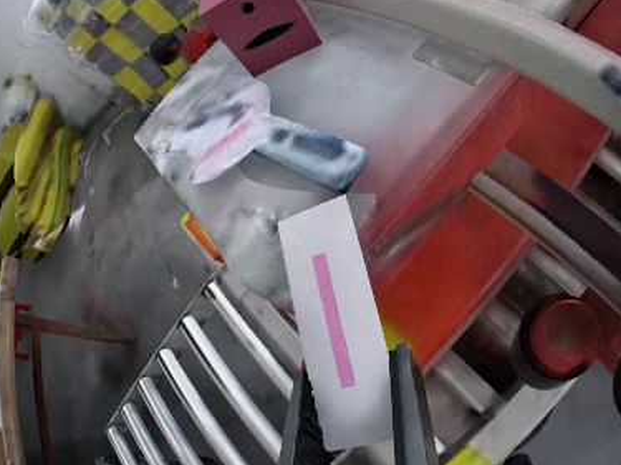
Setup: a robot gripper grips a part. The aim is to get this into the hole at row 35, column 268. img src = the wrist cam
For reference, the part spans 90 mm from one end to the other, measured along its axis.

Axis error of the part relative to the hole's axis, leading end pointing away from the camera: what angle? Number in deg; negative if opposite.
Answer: -1.0

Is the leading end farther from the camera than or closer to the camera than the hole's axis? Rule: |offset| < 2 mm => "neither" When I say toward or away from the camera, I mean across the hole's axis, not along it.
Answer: Farther

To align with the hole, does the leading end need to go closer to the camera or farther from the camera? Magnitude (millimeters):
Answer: Closer, 9.2 mm

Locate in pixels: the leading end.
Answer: (310, 208)

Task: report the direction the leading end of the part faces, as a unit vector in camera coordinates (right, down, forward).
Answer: [-0.22, -0.93, 0.29]

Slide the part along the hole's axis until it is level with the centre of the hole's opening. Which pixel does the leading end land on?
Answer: (271, 47)

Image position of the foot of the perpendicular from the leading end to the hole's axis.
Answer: (307, 196)

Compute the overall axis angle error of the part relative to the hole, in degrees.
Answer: 1.2 degrees
